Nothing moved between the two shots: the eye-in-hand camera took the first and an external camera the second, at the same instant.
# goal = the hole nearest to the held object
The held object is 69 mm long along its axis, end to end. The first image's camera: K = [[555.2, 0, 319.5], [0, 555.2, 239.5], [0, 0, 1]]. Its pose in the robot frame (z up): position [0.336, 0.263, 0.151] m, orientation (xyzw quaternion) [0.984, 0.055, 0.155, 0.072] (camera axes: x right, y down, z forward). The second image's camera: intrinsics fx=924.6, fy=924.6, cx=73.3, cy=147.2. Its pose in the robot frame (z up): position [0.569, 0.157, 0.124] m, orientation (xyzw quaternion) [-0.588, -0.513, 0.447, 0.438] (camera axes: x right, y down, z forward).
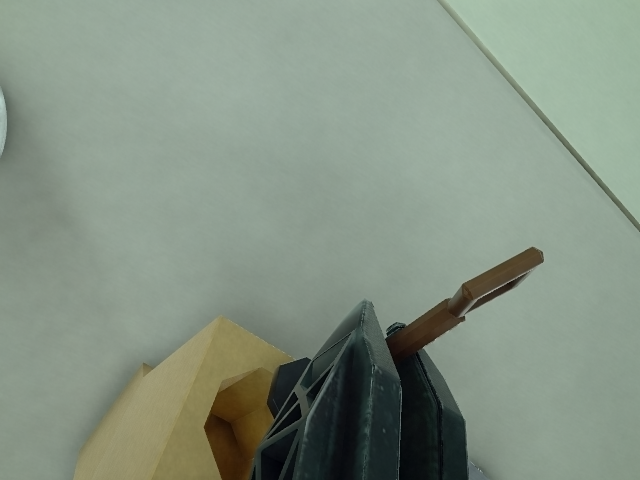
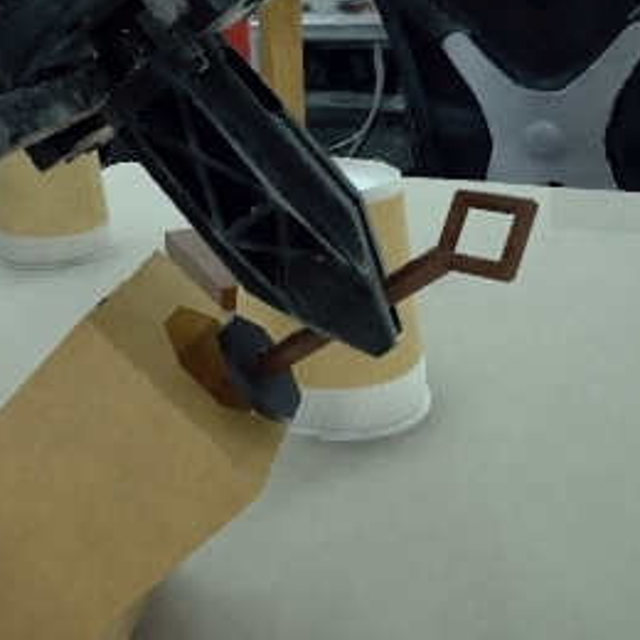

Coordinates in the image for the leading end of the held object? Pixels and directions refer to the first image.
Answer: (308, 408)
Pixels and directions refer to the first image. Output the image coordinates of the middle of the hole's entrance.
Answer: (263, 430)
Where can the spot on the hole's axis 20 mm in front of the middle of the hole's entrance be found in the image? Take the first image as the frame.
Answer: (309, 410)
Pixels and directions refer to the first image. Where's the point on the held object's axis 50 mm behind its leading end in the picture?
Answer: (460, 306)
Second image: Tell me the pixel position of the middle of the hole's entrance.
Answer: (217, 358)
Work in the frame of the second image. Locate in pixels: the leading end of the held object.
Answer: (254, 371)
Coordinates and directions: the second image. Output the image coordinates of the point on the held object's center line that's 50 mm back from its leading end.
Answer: (448, 255)
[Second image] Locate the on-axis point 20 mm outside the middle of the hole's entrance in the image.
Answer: (274, 304)
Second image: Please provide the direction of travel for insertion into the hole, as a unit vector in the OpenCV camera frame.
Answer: [-0.57, 0.71, 0.41]
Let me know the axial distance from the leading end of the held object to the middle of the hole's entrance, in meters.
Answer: 0.0076 m
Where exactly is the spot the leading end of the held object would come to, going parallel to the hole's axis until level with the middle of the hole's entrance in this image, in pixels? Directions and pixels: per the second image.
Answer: (233, 391)
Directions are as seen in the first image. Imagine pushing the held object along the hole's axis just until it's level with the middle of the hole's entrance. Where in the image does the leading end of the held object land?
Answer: (292, 416)
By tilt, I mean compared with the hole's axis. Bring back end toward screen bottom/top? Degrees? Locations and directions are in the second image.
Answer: Toward screen top, 11°
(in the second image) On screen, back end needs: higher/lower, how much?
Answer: Higher, 11°
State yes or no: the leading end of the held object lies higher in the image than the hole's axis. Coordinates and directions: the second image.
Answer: no
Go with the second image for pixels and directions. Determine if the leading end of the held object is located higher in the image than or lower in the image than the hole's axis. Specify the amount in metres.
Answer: lower, 0.0076 m
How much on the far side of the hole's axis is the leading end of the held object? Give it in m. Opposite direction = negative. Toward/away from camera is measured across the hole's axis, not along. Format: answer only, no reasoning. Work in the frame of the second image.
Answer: -0.0056
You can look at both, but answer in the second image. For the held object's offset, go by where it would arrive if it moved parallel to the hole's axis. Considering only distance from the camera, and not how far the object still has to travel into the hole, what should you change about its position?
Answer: Move it farther from the camera
